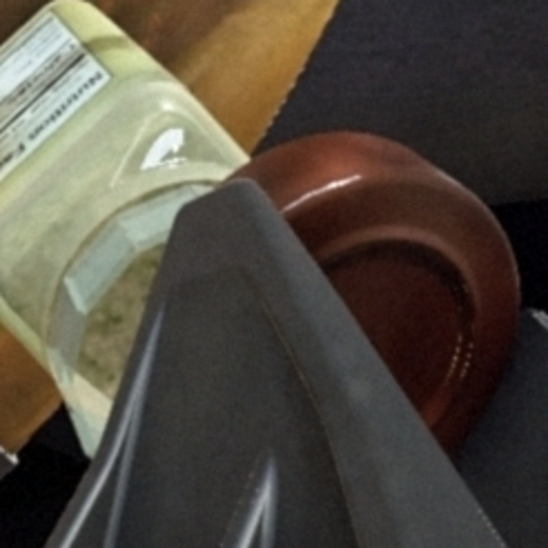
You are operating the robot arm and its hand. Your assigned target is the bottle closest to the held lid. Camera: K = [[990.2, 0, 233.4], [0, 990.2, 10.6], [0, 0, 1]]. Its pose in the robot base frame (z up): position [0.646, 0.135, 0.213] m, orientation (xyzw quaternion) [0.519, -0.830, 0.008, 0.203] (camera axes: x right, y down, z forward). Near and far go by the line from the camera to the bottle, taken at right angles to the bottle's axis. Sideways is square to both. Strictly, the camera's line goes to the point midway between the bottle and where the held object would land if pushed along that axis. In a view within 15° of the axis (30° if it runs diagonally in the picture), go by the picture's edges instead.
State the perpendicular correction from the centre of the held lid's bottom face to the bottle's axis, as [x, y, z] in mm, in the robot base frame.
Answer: [-3.4, 13.2, 0.0]
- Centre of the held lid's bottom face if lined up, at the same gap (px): [231, 382]
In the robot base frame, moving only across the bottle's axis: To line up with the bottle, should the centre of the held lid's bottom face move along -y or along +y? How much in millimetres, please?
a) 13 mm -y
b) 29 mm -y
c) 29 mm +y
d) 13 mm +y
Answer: d
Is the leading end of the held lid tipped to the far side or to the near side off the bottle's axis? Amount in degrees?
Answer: Near side, 4°
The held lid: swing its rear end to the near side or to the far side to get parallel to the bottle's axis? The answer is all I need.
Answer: Near side
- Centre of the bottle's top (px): [213, 354]
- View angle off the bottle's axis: 36°
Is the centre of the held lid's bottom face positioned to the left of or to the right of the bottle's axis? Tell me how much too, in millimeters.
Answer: Right, 14 mm
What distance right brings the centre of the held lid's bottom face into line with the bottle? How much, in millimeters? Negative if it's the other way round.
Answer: -14
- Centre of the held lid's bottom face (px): [313, 303]
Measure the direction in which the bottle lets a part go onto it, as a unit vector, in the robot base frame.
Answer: [0.00, 0.00, -1.00]
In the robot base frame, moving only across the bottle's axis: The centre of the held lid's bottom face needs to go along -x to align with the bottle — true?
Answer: Yes
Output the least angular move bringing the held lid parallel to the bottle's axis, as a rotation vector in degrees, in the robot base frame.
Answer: [-1, 4, 0]
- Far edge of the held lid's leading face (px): [390, 412]
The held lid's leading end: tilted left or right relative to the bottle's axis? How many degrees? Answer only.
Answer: 0°
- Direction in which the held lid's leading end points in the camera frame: [-0.39, -0.24, 0.89]
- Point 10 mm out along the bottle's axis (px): [241, 398]
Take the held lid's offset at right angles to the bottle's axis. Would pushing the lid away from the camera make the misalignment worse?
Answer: No
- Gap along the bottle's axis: 7 mm
